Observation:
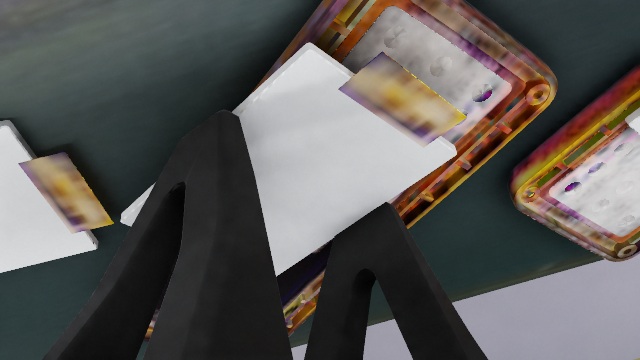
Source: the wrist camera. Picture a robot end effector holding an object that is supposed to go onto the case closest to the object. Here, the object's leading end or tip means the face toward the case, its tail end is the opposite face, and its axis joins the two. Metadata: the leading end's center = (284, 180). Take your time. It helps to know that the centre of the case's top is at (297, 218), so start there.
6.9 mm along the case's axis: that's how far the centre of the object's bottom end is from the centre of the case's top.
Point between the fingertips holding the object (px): (294, 171)
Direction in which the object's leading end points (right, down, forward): [-0.11, -0.76, 0.64]
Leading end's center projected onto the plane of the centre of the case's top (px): (281, 158)

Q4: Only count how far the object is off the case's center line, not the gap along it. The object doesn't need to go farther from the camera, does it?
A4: Yes, it does.

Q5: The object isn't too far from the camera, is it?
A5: No, it isn't.

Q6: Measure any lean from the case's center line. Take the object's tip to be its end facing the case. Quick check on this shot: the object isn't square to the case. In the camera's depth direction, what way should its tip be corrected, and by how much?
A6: Away from the camera, 5°

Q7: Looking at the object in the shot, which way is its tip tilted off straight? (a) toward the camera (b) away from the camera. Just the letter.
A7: a

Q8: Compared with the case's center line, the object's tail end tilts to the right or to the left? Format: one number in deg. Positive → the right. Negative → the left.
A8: -2

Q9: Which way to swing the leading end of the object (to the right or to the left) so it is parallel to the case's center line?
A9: Left

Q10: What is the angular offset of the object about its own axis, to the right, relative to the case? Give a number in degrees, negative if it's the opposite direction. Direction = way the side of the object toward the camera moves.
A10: 7
